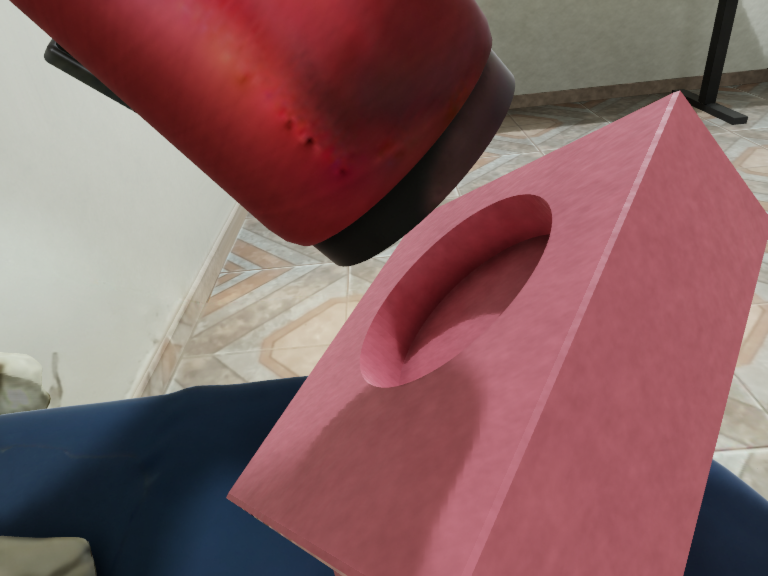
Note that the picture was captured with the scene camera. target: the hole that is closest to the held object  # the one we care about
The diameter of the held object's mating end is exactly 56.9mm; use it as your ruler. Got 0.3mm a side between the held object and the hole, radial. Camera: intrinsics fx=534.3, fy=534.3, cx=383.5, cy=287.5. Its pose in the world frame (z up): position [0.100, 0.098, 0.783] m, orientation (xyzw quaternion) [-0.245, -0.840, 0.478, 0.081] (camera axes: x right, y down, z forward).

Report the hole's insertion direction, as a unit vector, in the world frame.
[-0.50, 0.39, -0.77]
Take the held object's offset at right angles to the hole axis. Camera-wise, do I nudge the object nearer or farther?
farther
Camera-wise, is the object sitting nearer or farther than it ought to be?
nearer
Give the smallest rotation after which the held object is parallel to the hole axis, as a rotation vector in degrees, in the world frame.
[3, -3, -4]
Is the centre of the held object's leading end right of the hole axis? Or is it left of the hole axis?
Right
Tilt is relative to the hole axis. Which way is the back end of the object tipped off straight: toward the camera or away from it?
The back end is tipped toward the camera.
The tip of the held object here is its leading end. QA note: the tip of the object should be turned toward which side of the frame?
Left
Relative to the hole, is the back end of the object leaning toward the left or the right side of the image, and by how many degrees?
Toward the left side, 2 degrees
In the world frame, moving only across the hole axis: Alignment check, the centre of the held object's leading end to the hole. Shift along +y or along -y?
-y
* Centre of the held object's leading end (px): (413, 167)
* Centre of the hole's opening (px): (446, 285)
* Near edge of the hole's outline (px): (482, 333)
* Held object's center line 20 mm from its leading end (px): (341, 97)
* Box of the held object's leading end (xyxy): [330, 70, 515, 266]
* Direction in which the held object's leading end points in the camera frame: [0.71, 0.59, 0.38]
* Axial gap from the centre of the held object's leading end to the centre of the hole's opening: 26 mm
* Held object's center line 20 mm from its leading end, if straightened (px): (343, 94)
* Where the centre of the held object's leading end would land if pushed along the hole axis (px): (493, 251)
